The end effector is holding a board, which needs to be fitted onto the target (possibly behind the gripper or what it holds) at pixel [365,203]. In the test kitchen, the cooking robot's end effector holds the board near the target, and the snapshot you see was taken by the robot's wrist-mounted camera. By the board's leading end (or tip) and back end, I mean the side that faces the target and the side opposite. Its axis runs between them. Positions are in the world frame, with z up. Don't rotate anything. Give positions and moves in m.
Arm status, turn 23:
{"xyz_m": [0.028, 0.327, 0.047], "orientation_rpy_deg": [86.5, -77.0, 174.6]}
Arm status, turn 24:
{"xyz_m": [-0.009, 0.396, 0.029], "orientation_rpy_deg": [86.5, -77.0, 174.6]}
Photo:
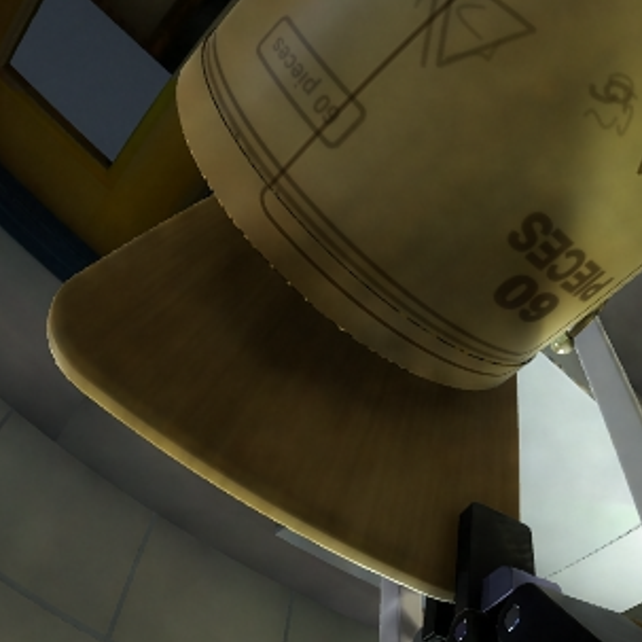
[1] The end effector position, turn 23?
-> [0.028, 0.327, 0.047]
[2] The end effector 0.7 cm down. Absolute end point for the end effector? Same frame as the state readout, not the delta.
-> [-0.009, 0.396, 0.022]
